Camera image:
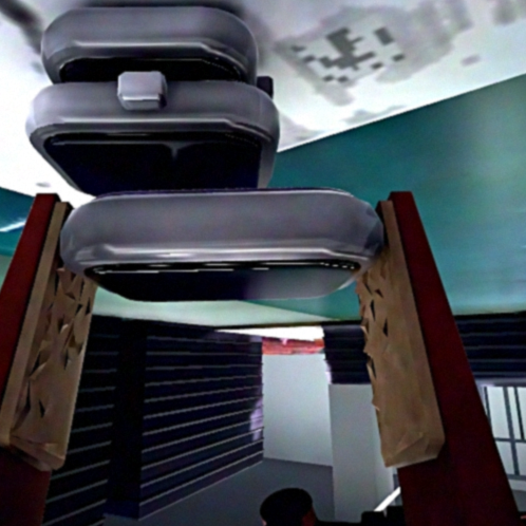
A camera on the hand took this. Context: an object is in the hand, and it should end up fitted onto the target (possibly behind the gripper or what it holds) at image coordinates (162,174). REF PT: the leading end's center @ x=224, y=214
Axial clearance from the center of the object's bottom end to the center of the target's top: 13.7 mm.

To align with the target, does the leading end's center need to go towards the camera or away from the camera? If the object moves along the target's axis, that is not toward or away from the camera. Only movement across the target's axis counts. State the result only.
Away

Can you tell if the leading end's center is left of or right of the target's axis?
Right

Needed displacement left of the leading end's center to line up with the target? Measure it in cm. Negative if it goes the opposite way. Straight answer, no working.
+1.28

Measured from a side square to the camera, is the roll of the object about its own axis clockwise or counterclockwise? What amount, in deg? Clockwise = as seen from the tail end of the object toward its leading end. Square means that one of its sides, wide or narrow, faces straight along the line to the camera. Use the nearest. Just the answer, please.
2 degrees counterclockwise

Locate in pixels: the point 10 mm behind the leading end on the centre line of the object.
x=225, y=266

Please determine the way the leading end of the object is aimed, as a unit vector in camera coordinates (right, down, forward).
[-0.02, -0.97, 0.25]

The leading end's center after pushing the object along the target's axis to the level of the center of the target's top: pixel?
x=224, y=146

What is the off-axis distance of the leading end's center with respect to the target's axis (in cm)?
1.97
